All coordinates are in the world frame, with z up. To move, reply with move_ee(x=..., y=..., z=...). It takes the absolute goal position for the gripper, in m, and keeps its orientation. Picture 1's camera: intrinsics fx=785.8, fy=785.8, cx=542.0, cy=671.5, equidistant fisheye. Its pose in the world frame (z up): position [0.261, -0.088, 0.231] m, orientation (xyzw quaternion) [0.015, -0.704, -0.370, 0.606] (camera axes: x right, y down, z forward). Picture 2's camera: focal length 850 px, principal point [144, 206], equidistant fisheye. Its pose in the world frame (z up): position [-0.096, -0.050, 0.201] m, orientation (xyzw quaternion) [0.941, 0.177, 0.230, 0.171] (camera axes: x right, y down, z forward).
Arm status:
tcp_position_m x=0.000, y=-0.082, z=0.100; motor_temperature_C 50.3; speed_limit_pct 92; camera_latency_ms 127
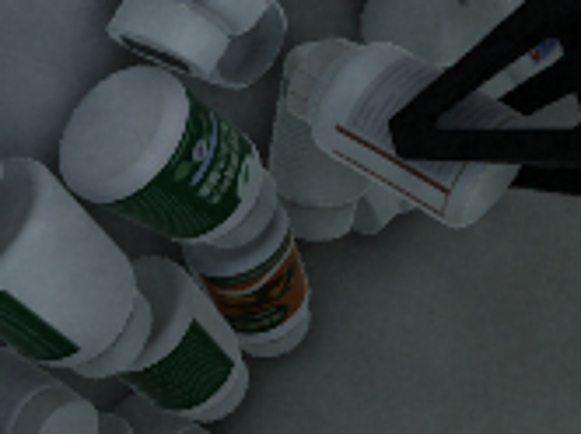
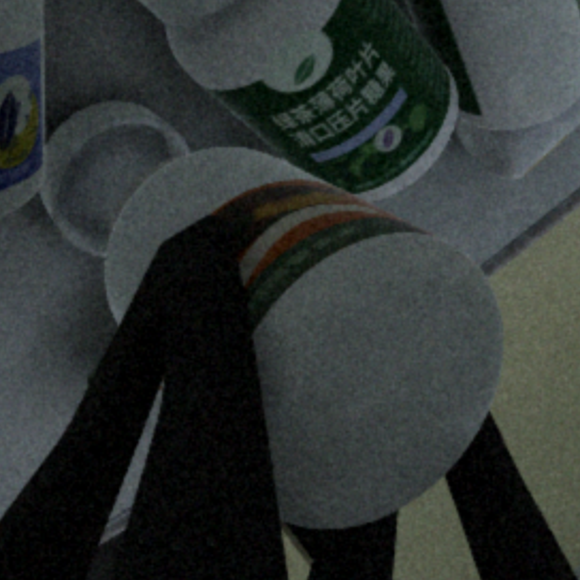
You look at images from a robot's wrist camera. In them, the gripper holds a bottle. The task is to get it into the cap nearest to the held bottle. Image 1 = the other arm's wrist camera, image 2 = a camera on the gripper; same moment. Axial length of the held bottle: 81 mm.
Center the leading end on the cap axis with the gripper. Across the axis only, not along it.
move_ee(x=0.003, y=-0.086, z=0.100)
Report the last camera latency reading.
127 ms
